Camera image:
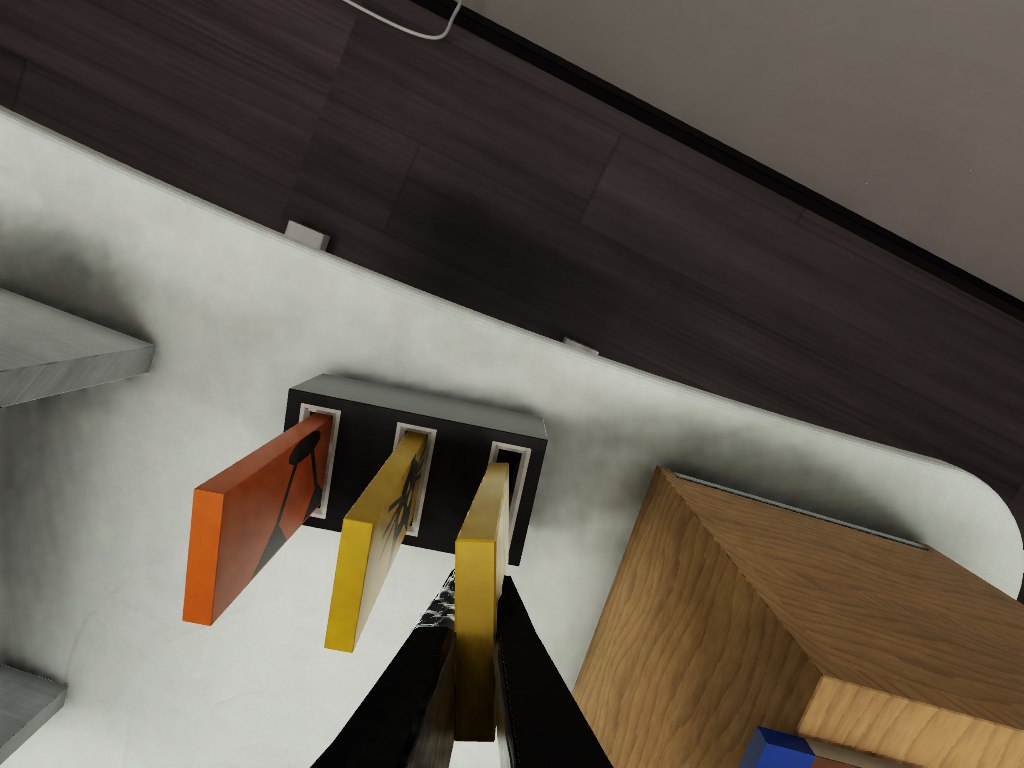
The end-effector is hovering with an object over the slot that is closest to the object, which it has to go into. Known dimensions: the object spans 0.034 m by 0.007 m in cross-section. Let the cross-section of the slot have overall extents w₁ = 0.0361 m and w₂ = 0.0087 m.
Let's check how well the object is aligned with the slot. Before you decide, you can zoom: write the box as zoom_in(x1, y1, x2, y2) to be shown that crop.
zoom_in(280, 318, 730, 768)
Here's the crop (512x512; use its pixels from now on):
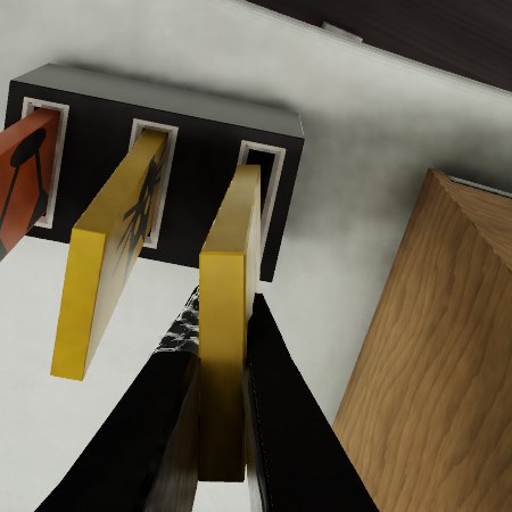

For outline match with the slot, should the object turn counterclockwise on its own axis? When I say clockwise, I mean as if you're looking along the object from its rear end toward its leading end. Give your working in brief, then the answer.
Across its leading end, its midline runs from (237, 219) to (260, 220)
Matched to the slot, that would run from (237, 217) to (260, 222)
So it's rolled about 11° counterclockwise
Answer: No

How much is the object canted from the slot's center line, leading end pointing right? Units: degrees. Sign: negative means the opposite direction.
1

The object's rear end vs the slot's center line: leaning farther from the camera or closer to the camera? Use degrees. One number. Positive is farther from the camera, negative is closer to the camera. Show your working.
If it were straight, the object would be seen about 25° from end-on
It's seen about 14° from end-on
Its rear end leans 25 - 14 = 11° closer to the camera, so its leading end points farther from the camera
Answer: -11

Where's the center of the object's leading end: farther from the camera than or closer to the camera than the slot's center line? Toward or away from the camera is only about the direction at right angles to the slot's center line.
Farther

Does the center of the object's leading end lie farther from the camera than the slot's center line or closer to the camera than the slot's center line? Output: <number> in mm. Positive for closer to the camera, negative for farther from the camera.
-2.0

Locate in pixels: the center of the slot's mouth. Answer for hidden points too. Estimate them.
(251, 205)

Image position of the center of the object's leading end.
(248, 219)

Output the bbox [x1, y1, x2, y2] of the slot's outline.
[223, 146, 279, 262]

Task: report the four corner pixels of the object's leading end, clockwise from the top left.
(237, 164), (260, 164), (259, 275), (237, 275)

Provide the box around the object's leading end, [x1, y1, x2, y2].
[237, 164, 260, 275]

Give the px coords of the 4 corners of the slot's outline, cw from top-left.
(246, 146), (279, 153), (255, 262), (223, 256)

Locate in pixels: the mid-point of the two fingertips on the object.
(231, 320)

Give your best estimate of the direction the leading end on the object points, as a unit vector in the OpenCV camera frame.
[0.02, 0.01, 1.00]

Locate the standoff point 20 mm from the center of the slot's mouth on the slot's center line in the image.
(248, 234)

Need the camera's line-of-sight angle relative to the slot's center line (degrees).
24°

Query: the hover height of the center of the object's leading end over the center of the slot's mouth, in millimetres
6.1 mm

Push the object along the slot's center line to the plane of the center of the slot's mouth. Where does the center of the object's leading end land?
(249, 211)
